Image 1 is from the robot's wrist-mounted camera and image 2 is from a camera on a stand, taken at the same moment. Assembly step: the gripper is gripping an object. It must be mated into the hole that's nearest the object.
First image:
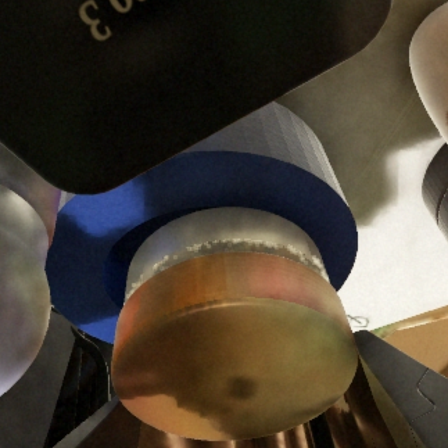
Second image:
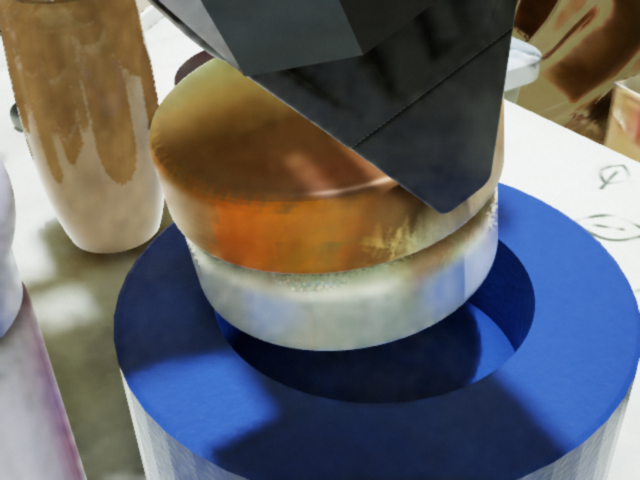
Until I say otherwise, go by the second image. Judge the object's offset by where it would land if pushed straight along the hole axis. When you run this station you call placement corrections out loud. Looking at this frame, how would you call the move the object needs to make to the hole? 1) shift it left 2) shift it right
2
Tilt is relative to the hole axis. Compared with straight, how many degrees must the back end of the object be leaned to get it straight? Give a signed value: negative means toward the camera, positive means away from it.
+4°
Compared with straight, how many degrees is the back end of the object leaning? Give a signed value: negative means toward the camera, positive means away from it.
-4°
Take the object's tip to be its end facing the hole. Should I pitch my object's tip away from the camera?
No.
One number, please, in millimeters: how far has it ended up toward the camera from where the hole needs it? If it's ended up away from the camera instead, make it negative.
-7 mm
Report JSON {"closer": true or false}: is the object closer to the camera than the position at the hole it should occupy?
{"closer": false}
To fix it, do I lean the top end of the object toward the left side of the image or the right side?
Right side
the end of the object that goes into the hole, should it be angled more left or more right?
left
